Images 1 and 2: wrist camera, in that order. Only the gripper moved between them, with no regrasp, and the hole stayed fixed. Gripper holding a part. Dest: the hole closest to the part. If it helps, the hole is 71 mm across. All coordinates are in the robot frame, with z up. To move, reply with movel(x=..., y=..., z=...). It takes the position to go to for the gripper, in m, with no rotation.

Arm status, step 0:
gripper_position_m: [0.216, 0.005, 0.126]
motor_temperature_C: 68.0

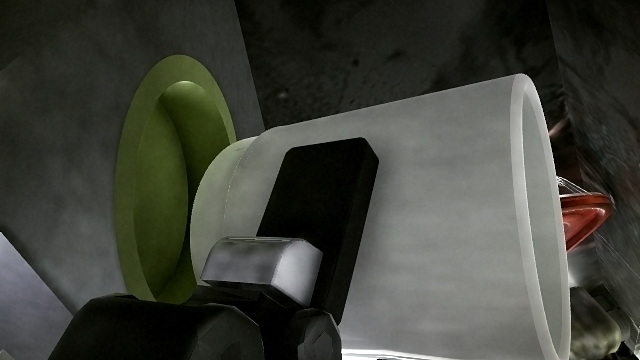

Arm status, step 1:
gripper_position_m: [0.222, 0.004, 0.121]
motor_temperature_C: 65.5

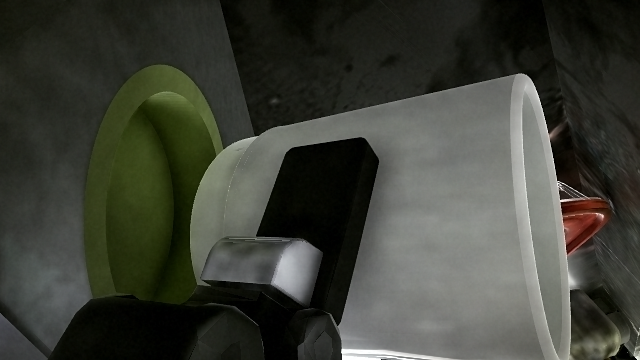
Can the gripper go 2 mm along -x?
movel(x=0.220, y=0.004, z=0.121)

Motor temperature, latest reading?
65.5 C
